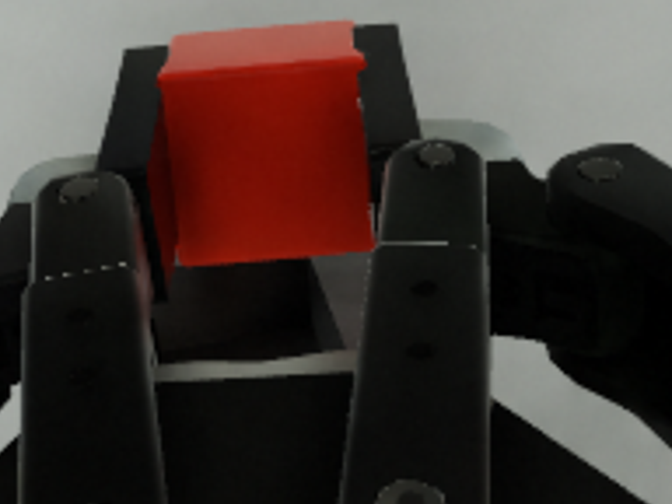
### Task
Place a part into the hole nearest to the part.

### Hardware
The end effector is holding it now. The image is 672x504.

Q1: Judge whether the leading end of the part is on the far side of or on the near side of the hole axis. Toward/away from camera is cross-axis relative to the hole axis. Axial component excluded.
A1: Near side
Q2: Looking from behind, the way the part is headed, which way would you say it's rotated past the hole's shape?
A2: Clockwise.
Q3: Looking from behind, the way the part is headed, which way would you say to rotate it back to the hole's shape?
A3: Counterclockwise.
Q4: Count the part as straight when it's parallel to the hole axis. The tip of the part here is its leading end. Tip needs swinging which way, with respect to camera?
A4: Away from the camera.
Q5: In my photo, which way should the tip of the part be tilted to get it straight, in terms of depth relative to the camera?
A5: Away from the camera
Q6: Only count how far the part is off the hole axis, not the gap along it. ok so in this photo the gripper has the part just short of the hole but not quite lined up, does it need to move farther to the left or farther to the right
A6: farther to the left
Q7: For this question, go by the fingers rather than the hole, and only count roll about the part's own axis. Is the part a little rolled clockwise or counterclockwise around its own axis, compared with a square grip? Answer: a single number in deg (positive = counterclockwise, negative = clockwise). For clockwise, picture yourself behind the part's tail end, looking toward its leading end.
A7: 1
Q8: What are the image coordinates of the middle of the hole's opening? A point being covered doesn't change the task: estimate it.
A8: (219, 313)
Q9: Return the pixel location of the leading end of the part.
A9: (280, 228)
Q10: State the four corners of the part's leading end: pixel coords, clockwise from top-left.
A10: (191, 205), (370, 190), (383, 254), (176, 271)
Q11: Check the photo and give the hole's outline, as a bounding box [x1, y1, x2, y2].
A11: [105, 243, 349, 396]
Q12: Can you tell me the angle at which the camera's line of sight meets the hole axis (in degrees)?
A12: 57 degrees
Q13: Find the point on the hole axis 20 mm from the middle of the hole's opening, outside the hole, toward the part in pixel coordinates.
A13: (205, 208)
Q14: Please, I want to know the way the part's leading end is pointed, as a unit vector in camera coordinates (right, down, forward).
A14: [0.10, 0.97, 0.22]
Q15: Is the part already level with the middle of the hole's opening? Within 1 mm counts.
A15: No
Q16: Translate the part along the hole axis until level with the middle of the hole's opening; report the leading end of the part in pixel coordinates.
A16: (290, 330)
